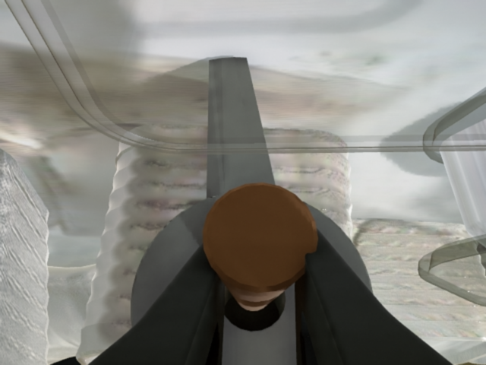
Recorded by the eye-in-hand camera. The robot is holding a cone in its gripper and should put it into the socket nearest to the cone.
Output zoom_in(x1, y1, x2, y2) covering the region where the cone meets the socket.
zoom_in(130, 155, 340, 365)
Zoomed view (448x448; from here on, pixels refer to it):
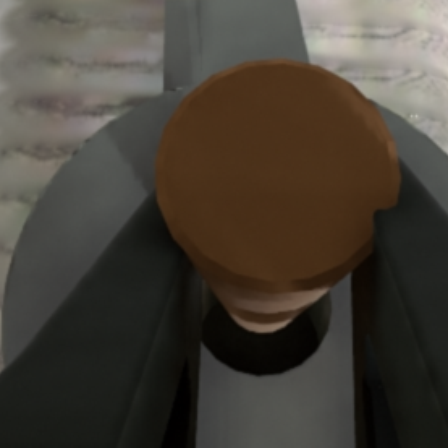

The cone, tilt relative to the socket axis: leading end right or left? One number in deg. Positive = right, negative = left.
0

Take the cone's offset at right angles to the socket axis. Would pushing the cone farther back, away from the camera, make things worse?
Yes

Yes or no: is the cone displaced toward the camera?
No

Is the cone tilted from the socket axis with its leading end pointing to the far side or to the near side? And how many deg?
Far side, 3 deg

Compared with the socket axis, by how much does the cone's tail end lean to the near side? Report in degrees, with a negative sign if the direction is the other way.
+3

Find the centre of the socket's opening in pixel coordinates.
(261, 304)

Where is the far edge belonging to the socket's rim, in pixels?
(268, 237)

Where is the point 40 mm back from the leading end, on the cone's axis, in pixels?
(277, 168)

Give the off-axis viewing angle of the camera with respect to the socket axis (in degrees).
16 deg

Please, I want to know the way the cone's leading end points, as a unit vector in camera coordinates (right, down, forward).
[-0.01, 0.41, 0.91]

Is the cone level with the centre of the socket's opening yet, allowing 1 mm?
Yes

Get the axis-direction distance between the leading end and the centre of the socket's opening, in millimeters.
0.7 mm

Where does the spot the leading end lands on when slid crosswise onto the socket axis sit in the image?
(262, 302)

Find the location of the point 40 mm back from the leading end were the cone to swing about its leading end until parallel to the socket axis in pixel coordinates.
(277, 136)

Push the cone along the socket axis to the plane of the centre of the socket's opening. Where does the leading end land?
(261, 298)

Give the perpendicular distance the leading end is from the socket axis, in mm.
0.6 mm
